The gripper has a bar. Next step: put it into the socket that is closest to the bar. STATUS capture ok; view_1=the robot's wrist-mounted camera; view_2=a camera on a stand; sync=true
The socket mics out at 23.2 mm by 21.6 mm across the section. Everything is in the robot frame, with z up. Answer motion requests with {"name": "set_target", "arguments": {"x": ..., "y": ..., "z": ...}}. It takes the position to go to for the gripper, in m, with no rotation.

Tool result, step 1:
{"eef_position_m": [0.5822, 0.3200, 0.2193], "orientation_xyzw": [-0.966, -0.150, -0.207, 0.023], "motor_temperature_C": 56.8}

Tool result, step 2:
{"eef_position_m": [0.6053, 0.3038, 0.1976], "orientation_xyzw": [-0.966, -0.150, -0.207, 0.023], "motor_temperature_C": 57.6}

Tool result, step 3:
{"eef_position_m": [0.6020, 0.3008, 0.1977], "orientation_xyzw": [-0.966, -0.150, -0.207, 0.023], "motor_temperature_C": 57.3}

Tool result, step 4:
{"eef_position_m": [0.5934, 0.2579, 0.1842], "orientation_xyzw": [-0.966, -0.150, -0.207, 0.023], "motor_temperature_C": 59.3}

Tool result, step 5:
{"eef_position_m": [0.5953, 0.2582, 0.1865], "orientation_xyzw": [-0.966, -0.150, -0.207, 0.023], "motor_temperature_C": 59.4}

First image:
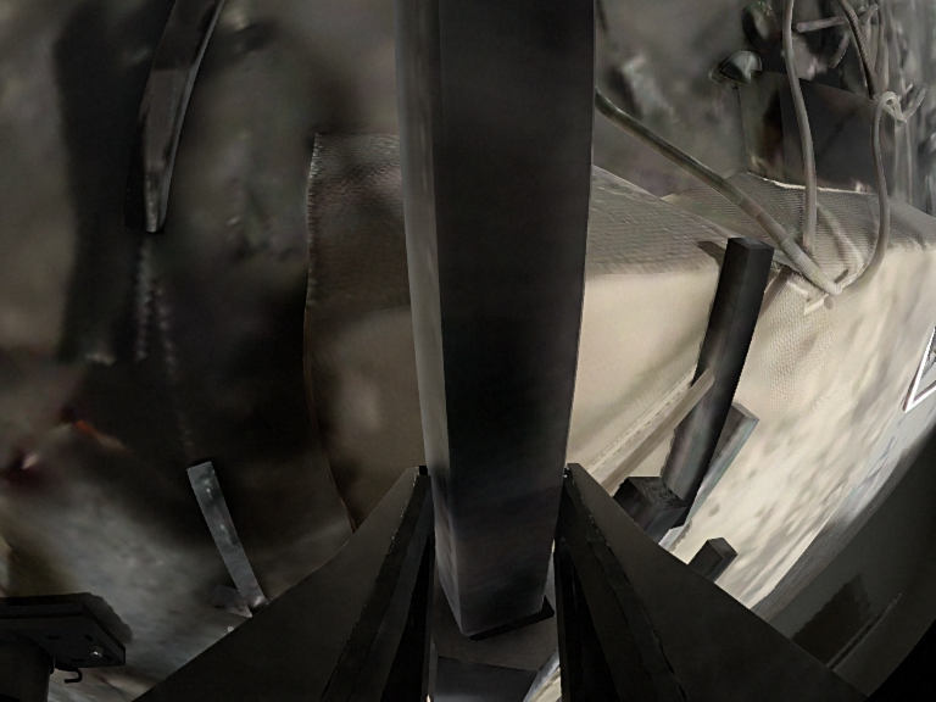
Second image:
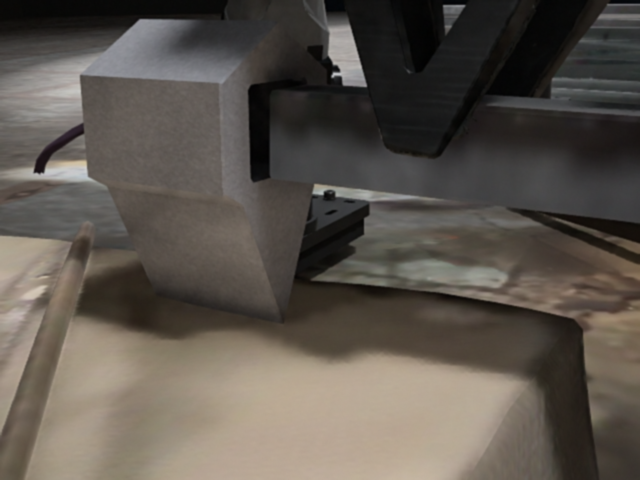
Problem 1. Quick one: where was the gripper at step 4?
[0.5934, 0.2579, 0.1842]
